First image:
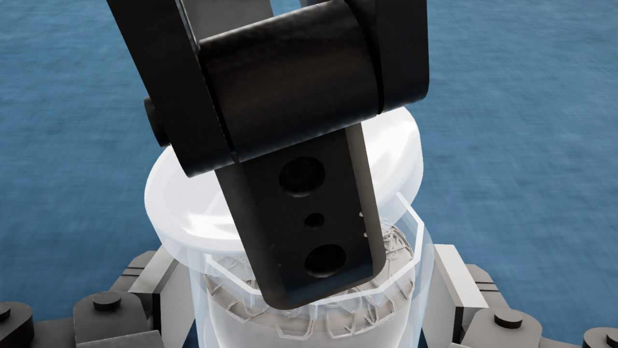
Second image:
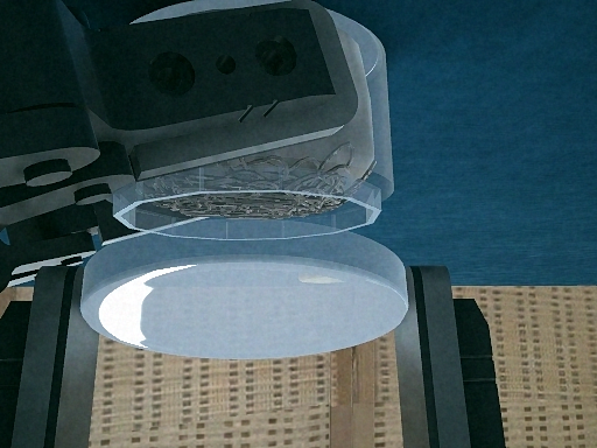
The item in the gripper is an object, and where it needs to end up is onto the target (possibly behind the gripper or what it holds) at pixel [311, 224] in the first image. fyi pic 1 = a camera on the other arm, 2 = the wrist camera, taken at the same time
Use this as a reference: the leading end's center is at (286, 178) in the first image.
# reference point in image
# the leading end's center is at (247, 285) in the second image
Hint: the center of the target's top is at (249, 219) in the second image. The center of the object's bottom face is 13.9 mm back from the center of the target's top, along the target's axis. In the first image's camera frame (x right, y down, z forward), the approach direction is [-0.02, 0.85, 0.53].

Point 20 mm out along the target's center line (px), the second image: (250, 318)

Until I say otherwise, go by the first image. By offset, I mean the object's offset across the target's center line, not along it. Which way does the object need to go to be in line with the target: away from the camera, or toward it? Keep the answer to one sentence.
It needs to go away from the camera.

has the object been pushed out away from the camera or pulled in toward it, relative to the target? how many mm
pulled in toward the camera, 1.9 mm
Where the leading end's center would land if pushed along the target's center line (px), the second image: (246, 213)
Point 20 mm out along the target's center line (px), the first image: (313, 150)
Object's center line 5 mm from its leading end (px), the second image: (247, 310)

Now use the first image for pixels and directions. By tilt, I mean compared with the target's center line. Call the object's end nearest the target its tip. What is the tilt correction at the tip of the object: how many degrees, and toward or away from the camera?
4° toward the camera

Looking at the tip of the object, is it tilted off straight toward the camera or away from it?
Away

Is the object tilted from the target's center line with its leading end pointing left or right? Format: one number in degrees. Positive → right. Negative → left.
14

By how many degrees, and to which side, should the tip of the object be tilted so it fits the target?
14° to the left
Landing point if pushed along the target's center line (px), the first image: (285, 228)
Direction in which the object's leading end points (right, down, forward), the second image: [-0.03, -0.91, 0.42]

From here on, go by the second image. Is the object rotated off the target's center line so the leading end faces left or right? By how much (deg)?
Right, 1°

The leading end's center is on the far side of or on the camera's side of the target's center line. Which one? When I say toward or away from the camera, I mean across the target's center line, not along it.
Camera's side

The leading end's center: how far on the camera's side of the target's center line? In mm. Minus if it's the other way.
6.2
